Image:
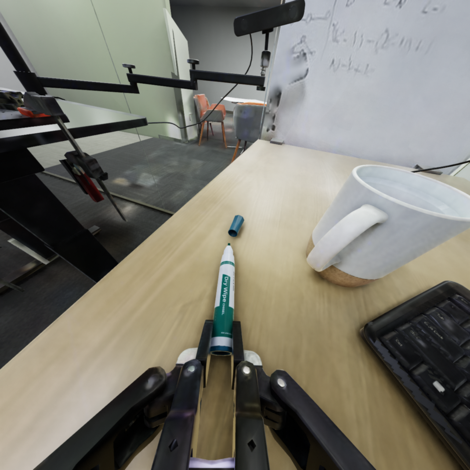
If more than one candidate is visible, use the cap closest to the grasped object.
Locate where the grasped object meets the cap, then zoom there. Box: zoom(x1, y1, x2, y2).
zoom(180, 200, 280, 300)
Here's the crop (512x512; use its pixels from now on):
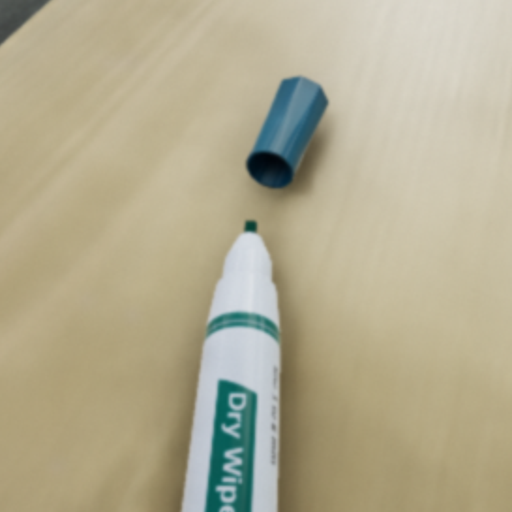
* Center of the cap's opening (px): (269,169)
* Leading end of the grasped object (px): (251,222)
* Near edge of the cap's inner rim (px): (276,155)
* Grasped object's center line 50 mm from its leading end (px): (239,382)
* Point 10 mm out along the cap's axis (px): (258,193)
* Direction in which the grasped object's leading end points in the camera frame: [0.02, -0.67, 0.74]
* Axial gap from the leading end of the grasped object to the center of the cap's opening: 0.0177 m
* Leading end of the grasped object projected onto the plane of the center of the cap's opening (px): (270,179)
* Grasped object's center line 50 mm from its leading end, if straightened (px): (181,378)

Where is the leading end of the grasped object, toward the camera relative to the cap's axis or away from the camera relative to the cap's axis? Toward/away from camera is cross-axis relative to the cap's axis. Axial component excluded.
Away

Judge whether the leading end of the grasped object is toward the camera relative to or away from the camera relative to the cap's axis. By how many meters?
Away, 0.0034 m

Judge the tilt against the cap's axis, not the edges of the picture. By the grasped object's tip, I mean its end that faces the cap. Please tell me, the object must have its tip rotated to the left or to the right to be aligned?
To the right.

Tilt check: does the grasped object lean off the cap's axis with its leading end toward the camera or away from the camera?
Away
